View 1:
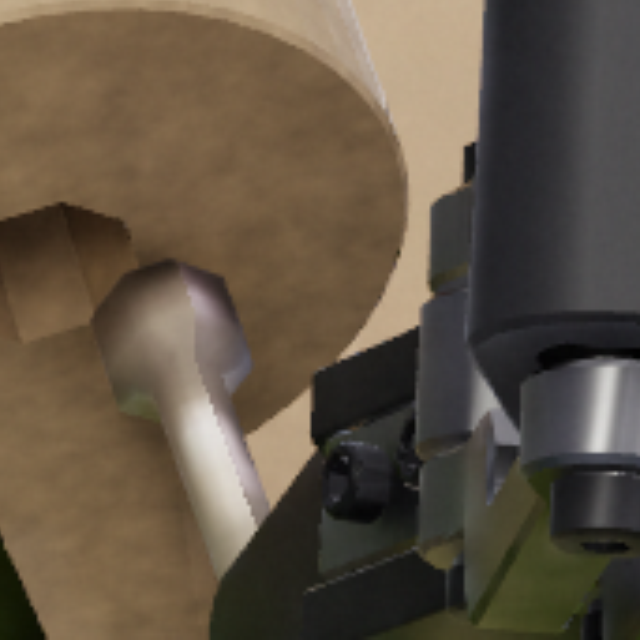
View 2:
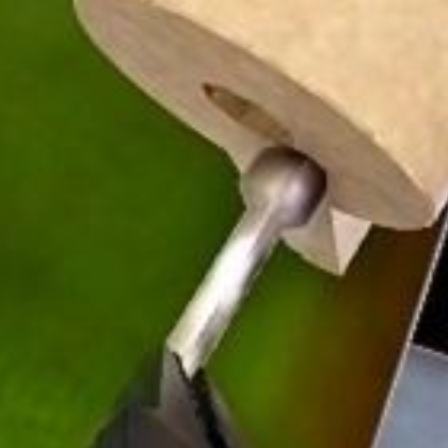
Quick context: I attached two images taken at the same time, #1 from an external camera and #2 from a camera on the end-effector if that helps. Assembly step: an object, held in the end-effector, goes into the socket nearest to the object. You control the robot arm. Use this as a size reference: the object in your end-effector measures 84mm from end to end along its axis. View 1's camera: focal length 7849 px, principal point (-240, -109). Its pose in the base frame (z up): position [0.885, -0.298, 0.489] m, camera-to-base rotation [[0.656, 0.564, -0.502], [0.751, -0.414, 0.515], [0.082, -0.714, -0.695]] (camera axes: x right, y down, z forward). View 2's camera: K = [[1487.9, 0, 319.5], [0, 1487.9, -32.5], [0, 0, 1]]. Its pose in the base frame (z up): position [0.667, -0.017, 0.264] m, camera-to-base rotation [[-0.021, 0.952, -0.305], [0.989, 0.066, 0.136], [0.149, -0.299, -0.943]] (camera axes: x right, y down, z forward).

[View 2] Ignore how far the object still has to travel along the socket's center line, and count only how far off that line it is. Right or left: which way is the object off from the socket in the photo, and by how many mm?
Right, 9 mm

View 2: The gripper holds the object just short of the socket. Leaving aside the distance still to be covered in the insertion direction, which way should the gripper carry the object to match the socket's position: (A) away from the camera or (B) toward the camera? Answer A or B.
B

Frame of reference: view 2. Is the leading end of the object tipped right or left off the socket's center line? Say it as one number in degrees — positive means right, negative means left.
-1

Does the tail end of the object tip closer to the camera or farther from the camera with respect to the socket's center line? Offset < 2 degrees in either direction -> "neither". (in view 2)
Closer
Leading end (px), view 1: (157, 304)
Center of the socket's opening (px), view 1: (41, 273)
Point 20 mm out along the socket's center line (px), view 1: (102, 477)
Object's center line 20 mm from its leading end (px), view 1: (226, 494)
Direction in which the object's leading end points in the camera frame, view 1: [-0.21, -0.64, 0.74]
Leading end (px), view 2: (299, 161)
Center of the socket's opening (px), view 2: (248, 115)
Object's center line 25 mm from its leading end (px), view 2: (202, 324)
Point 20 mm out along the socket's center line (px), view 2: (166, 244)
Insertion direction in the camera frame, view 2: [0.51, -0.79, 0.33]
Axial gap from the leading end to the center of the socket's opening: 1 mm
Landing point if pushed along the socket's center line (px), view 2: (302, 156)
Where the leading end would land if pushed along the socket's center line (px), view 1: (154, 296)
